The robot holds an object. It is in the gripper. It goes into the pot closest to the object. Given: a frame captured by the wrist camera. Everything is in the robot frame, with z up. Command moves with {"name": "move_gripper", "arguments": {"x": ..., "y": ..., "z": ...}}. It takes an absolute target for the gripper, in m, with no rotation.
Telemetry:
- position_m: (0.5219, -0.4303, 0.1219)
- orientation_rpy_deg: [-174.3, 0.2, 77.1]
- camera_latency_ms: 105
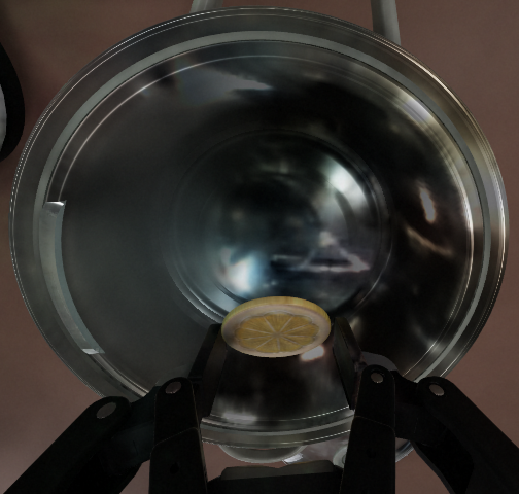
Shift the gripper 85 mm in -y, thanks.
{"name": "move_gripper", "arguments": {"x": 0.5219, "y": -0.5153, "z": 0.1219}}
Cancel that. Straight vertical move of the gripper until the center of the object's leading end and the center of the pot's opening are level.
{"name": "move_gripper", "arguments": {"x": 0.5219, "y": -0.4303, "z": 0.1113}}
